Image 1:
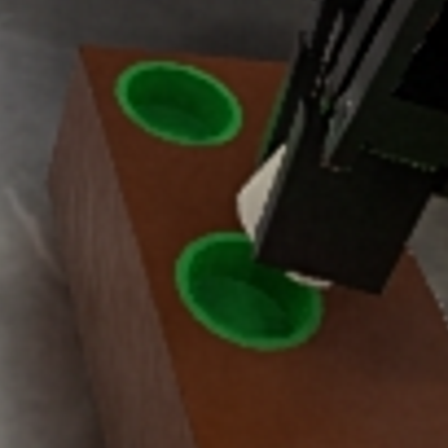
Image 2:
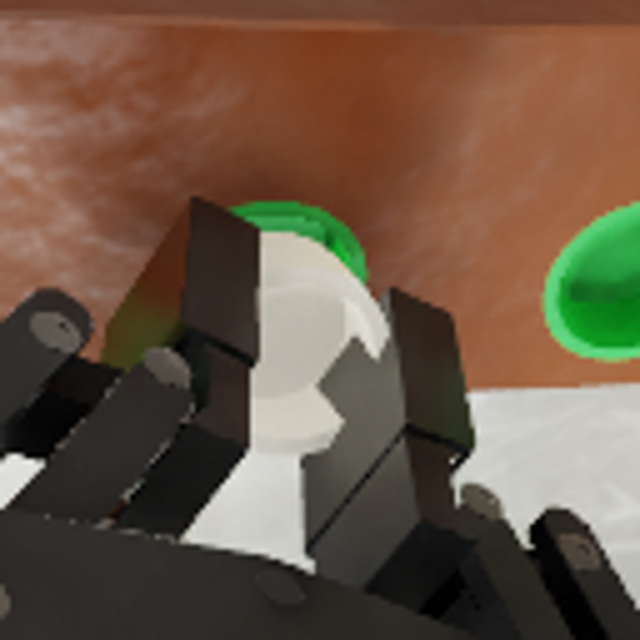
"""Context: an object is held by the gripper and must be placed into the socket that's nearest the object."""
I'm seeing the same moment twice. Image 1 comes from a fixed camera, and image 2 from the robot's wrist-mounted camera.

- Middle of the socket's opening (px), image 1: [250, 288]
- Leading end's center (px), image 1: [285, 240]
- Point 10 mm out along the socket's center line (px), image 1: [272, 241]
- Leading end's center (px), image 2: [265, 319]
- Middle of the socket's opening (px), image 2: [260, 288]
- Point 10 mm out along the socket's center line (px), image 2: [277, 349]
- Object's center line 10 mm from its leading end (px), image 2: [285, 349]
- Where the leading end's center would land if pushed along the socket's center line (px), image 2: [251, 266]
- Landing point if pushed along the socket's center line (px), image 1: [265, 280]
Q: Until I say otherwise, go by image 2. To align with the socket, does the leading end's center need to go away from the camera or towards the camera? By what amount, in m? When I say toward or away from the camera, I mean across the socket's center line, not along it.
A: Away, 0.0032 m
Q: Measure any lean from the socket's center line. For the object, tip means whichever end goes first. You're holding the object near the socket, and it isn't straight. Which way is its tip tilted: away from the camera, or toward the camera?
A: away
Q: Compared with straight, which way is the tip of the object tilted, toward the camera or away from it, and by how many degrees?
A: Away from the camera, 21°
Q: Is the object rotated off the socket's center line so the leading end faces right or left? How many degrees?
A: Left, 6°
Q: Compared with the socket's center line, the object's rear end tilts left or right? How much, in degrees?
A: Right, 6°
